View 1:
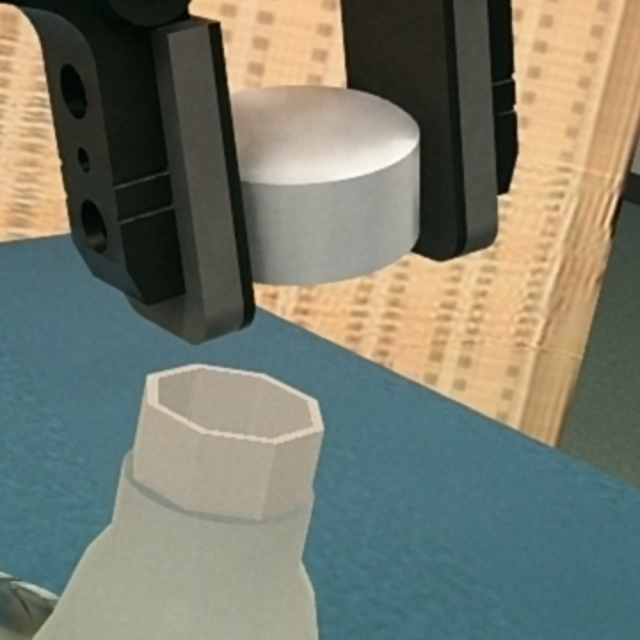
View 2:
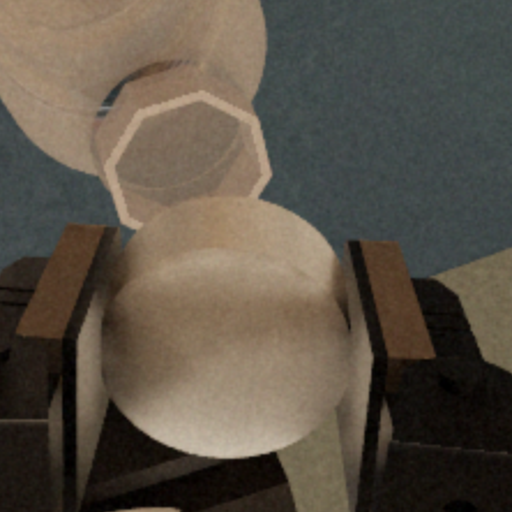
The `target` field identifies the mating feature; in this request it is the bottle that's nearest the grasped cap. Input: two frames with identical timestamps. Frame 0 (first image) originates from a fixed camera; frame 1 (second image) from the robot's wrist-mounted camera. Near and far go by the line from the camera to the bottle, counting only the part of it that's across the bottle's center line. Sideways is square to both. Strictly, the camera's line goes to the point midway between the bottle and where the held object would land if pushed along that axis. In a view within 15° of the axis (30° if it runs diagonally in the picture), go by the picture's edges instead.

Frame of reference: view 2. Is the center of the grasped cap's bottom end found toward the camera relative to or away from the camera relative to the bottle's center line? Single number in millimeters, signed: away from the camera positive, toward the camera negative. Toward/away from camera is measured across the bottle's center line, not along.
5
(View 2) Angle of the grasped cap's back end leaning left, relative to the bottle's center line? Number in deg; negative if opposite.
14
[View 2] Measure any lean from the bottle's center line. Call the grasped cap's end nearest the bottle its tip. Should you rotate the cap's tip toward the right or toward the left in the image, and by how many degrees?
Toward the left, 14°
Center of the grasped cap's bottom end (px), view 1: [297, 229]
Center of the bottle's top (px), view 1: [234, 402]
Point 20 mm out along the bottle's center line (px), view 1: [263, 260]
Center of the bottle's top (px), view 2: [189, 171]
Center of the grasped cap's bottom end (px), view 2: [228, 301]
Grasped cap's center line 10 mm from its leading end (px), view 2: [225, 345]
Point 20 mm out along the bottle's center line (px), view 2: [220, 236]
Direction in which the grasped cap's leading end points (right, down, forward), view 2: [0.05, -0.35, 0.93]
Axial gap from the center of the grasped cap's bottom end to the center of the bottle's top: 26 mm
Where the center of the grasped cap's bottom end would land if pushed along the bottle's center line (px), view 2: [186, 209]
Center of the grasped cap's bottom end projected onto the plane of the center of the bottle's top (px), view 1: [258, 421]
